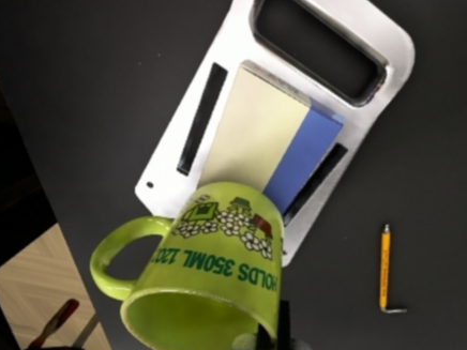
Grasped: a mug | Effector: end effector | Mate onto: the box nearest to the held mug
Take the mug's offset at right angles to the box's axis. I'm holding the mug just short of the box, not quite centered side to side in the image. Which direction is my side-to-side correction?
Leftward.
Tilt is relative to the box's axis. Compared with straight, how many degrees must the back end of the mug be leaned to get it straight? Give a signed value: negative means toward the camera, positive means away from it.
-3°
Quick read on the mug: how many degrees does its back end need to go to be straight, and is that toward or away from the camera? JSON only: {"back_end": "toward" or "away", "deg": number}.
{"back_end": "toward", "deg": 3}
